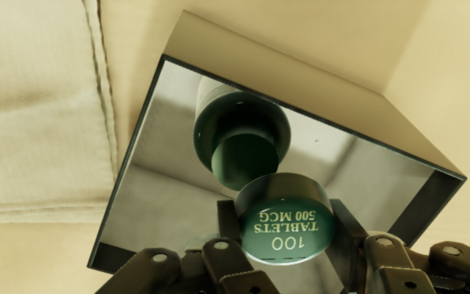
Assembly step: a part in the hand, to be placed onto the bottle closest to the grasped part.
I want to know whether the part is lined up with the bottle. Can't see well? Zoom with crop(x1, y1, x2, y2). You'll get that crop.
crop(150, 84, 360, 294)
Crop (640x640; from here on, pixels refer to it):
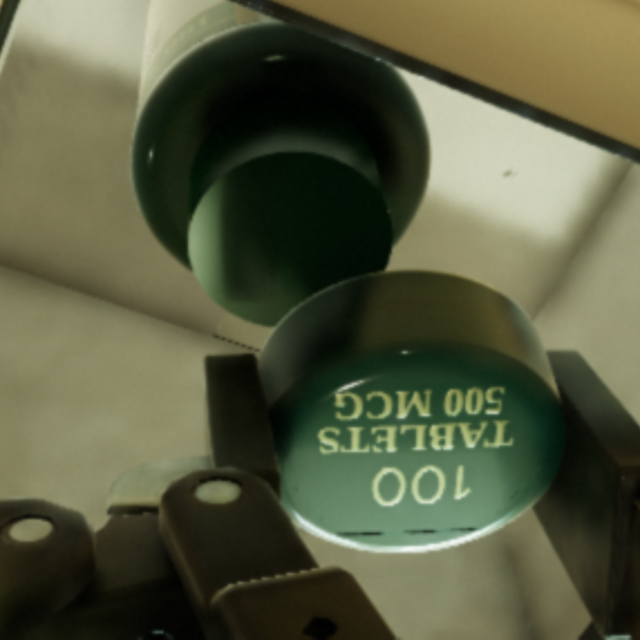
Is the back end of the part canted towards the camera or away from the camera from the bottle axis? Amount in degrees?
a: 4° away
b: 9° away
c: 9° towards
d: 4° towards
b
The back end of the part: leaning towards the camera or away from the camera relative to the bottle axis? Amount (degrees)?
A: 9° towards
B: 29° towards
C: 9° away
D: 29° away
C
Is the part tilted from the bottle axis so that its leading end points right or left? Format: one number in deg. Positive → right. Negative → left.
3
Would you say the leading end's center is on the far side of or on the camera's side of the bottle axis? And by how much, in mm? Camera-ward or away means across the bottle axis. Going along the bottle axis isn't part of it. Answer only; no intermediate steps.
9.6 mm to the far side
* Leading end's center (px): [398, 374]
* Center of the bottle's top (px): [290, 243]
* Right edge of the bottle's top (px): [393, 224]
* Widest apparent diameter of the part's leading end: 290 px
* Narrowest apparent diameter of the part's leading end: 201 px
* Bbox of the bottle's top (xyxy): [188, 149, 393, 328]
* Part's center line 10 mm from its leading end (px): [407, 431]
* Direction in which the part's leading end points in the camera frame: [-0.02, -0.61, 0.79]
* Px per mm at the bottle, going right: 6.7
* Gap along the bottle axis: 23.4 mm
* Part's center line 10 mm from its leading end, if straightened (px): [409, 421]
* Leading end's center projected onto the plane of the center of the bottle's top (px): [377, 282]
